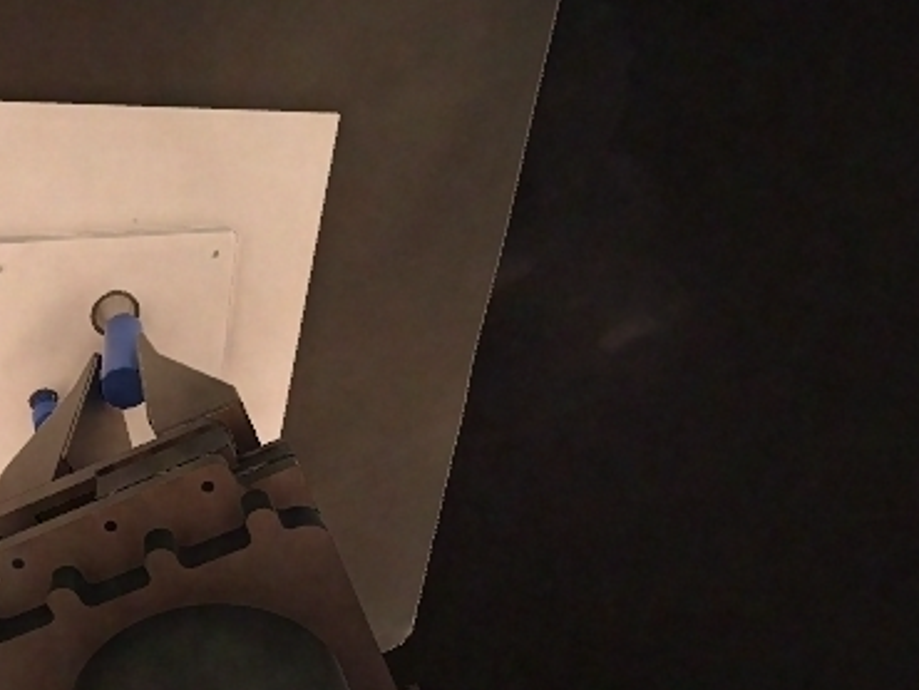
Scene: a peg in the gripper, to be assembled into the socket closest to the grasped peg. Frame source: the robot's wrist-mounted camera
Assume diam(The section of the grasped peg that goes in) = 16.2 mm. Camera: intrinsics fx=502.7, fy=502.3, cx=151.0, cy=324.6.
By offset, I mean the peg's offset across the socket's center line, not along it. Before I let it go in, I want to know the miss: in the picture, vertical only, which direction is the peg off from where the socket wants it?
Down
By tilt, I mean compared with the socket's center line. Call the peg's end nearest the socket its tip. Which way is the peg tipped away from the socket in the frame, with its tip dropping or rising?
dropping
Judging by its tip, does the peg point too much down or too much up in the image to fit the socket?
down
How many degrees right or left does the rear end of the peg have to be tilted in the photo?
16° right.
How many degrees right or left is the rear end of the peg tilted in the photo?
16° left.
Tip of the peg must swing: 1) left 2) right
1
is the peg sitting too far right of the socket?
yes
